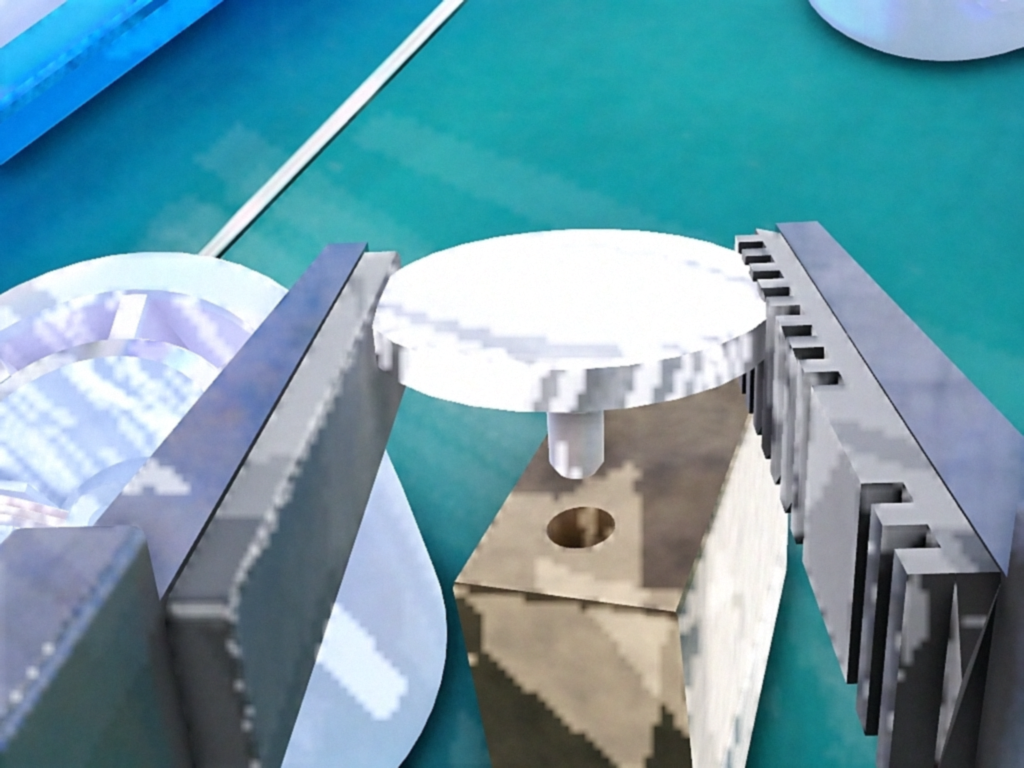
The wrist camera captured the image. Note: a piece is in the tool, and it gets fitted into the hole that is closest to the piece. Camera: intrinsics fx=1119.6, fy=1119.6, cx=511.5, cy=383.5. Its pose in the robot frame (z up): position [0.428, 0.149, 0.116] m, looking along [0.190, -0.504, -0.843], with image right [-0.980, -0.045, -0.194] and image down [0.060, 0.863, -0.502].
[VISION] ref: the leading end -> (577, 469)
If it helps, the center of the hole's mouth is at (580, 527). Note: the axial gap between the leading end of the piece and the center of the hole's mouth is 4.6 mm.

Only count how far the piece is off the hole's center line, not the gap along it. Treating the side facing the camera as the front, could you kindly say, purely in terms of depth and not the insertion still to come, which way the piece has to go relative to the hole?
Toward the front
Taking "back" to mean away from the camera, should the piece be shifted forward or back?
forward
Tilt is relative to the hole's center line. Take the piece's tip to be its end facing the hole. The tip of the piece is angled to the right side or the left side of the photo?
It is angled to the left side.
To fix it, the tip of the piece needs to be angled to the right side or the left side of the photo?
It needs to be angled to the right side.
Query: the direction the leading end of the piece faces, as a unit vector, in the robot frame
[0.08, 0.59, -0.81]
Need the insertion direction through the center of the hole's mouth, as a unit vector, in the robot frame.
[0.00, 0.50, -0.86]
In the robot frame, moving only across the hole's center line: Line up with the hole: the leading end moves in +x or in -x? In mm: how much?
0.1 mm +x
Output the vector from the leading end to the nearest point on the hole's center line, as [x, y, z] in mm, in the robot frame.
[0.1, 1.6, 0.9]
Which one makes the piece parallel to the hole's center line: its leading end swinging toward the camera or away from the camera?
Away
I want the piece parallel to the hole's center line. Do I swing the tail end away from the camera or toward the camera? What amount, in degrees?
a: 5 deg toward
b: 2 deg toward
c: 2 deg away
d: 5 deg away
a
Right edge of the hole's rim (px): (615, 522)
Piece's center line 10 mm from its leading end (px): (573, 361)
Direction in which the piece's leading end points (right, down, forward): [0.06, 0.91, 0.40]
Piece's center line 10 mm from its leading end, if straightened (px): (562, 366)
